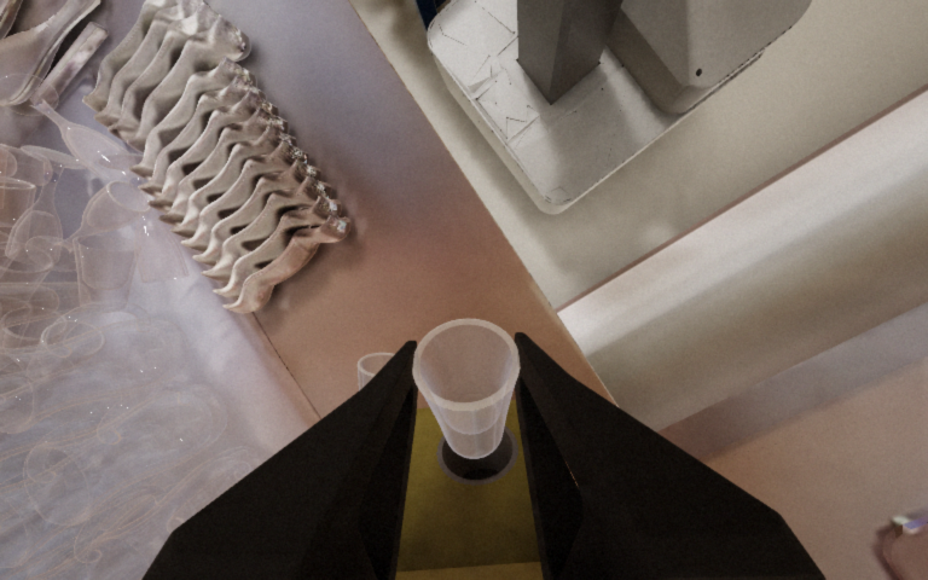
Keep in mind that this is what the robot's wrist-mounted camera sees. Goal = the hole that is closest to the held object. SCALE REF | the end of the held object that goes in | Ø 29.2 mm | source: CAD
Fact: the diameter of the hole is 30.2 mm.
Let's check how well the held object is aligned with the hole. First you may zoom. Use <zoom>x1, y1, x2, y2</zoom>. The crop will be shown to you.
<zoom>350, 290, 590, 530</zoom>
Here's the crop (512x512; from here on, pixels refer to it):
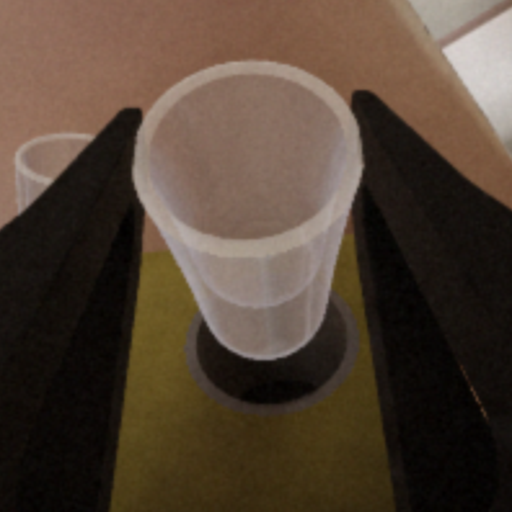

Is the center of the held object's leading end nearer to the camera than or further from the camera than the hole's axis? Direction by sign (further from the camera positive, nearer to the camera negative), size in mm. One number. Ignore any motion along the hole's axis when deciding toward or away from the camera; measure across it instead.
0.7

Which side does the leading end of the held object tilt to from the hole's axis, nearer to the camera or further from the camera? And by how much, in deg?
21° further

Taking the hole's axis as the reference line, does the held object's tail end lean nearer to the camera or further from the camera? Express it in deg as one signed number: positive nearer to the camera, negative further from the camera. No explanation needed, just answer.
21

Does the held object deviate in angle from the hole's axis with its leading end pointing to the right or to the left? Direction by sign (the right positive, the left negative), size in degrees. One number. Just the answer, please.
0

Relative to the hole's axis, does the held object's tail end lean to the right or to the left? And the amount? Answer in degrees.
0°
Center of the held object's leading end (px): [264, 295]
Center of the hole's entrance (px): [271, 335]
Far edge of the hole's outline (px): [264, 280]
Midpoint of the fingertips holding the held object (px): [246, 129]
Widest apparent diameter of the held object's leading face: 125 px
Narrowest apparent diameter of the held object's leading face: 123 px
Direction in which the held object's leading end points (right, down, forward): [0.07, 0.72, 0.69]
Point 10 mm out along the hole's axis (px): [266, 297]
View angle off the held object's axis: 24°
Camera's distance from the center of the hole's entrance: 15.7 cm
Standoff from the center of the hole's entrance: 9.9 mm
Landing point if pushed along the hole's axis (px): [269, 333]
